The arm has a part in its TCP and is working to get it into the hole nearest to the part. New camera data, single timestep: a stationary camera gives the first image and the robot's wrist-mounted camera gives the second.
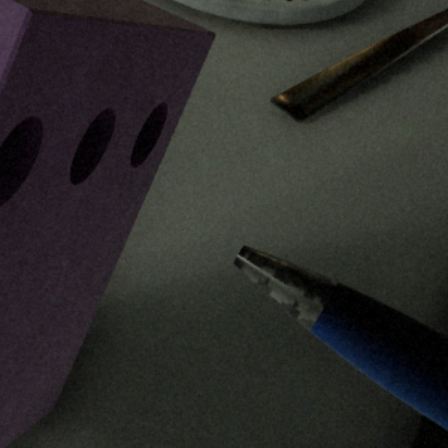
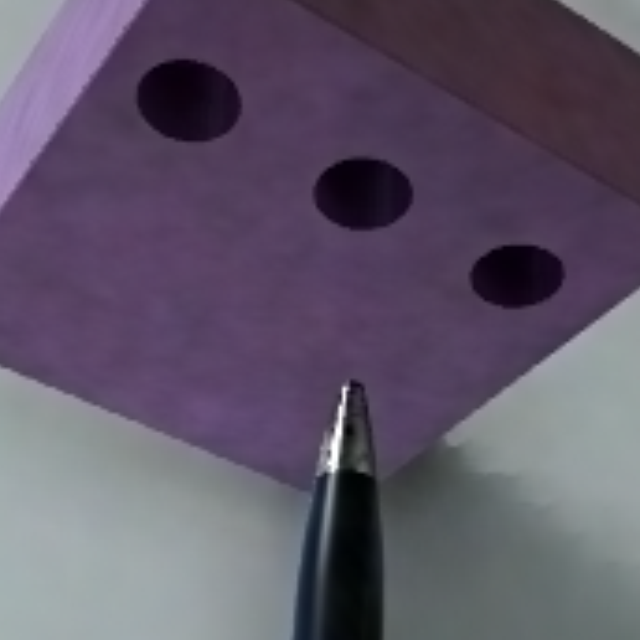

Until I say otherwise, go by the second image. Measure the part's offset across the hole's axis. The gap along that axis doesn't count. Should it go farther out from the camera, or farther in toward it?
Farther in toward the camera, 6.2 mm.
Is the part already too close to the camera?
No
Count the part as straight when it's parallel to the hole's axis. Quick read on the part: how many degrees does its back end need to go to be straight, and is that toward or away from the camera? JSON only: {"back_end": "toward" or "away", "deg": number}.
{"back_end": "toward", "deg": 5}
